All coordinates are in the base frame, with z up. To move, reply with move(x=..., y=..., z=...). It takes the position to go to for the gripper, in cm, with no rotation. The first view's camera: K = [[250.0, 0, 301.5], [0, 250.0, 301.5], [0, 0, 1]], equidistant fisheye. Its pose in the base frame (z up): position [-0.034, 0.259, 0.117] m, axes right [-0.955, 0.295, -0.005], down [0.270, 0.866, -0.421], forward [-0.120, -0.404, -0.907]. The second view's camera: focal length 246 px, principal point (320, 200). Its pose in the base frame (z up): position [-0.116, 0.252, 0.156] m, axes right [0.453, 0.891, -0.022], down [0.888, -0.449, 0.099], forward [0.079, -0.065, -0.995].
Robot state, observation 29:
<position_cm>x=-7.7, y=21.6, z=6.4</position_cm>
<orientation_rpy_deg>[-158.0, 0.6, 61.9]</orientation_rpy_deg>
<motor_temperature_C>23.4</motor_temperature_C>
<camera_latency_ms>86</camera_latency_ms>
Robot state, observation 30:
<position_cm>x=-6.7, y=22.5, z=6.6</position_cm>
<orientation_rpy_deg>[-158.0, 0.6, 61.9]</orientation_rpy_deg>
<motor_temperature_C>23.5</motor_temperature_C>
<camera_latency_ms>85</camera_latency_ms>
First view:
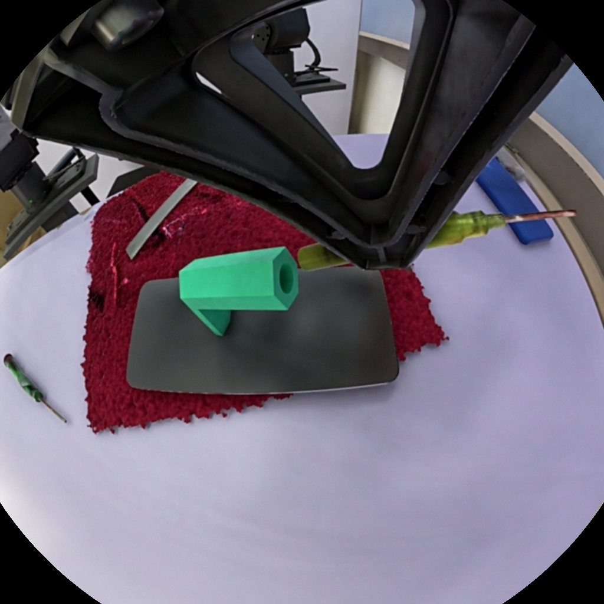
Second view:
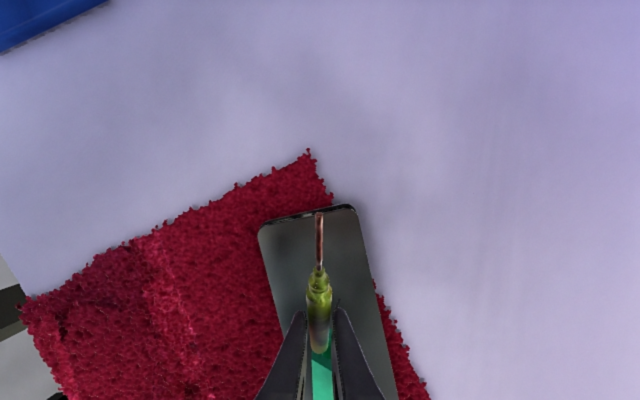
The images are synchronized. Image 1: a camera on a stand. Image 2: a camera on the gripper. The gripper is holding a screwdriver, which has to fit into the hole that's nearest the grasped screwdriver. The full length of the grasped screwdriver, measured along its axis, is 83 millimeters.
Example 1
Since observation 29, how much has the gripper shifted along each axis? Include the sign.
x=1.0, y=0.9, z=0.2
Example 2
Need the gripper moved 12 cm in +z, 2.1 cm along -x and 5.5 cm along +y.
move(x=-8.8, y=28.0, z=18.6)
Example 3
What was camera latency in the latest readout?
85 ms
